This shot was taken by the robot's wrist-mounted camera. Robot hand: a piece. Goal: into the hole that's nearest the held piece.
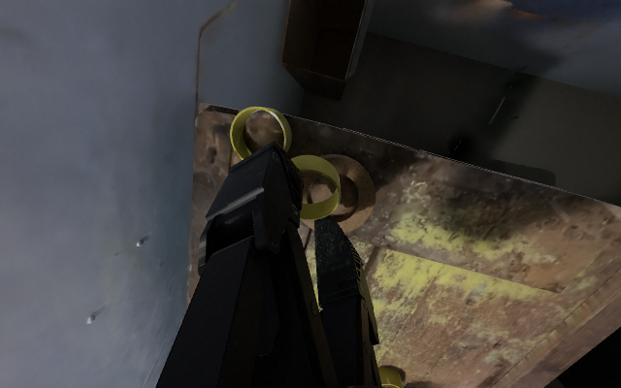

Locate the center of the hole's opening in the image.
[332, 199]
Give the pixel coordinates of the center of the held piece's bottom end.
[308, 182]
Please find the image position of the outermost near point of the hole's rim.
[336, 173]
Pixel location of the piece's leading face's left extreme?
[278, 179]
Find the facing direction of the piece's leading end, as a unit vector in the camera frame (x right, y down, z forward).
[0.05, -0.64, 0.77]
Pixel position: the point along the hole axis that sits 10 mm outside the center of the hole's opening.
[333, 203]
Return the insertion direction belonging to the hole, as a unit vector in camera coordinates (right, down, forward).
[0.10, -0.35, 0.93]
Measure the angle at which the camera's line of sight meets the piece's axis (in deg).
37
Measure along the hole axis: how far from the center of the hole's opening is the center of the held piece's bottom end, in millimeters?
Unclear from this far: about 14 to 35 mm. A closer look would settle it.
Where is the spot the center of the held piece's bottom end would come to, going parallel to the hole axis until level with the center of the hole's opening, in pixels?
[311, 175]
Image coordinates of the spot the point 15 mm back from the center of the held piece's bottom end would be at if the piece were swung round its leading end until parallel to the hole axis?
[306, 188]
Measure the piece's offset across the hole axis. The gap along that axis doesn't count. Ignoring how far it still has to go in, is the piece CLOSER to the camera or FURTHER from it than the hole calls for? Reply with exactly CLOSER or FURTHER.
CLOSER
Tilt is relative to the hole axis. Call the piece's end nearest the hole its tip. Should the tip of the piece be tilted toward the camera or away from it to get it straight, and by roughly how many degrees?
Away from the camera, 19°
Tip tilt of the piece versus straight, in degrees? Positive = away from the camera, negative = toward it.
-19°
